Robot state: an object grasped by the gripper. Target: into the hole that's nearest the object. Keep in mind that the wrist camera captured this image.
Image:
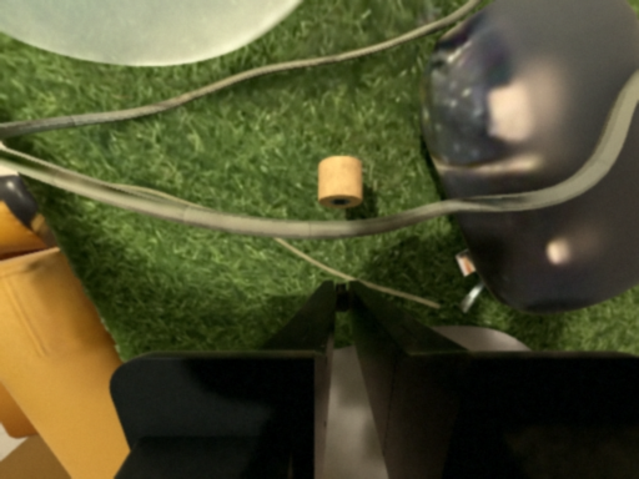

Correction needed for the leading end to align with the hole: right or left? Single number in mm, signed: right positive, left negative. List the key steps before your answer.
Leading end at [341, 283], hole at [340, 202]
Gap along the axis ≈ 34.6 mm
Pushed straight in, it lands at [341, 204]
Its miss has a component of 0.9 px right
Scale that way ≈ 2.27 px/mm
Offset = 0.9 / 2.27 = 0.4 mm
Answer: -0.4

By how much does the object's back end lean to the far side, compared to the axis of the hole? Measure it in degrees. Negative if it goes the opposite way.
+15
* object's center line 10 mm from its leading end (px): [340, 305]
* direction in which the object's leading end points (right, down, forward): [0.01, -0.99, -0.12]
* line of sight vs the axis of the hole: 73°
